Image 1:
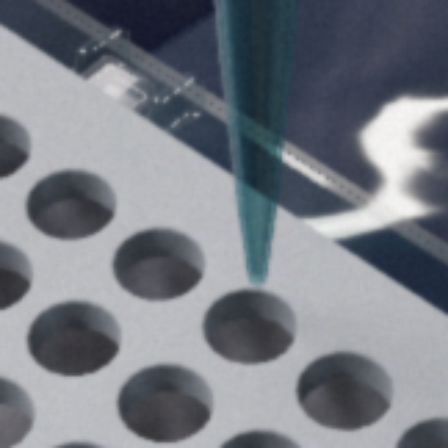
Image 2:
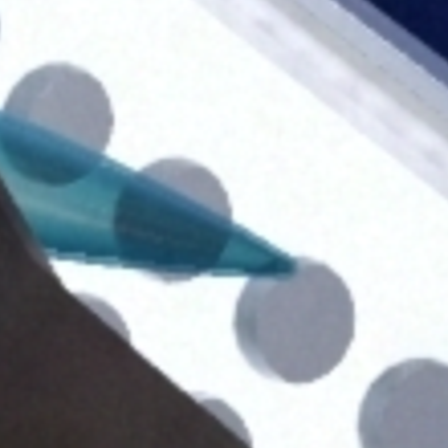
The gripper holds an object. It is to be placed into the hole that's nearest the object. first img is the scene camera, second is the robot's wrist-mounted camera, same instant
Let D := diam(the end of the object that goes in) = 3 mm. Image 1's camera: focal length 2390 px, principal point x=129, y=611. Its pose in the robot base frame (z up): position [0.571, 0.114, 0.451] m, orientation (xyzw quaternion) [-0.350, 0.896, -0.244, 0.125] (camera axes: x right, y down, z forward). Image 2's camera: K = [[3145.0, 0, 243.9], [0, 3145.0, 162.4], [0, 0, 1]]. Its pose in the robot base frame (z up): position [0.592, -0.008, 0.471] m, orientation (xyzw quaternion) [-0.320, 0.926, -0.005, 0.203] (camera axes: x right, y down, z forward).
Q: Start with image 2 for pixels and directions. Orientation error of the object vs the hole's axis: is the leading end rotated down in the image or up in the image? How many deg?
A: Up, 0.2 degrees
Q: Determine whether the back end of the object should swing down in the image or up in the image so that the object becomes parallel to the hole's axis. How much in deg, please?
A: Up, 0.2 degrees
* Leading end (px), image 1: x=257, y=280
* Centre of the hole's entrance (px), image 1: x=251, y=325
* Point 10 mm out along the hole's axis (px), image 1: x=249, y=248
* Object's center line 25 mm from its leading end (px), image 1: x=256, y=67
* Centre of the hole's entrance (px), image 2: x=294, y=321
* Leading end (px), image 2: x=287, y=267
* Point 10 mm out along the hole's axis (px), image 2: x=233, y=305
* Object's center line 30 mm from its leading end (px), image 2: x=81, y=206
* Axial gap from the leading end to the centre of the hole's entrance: 2.3 mm
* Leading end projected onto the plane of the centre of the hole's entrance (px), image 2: x=301, y=271
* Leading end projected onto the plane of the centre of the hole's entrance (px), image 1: x=257, y=297
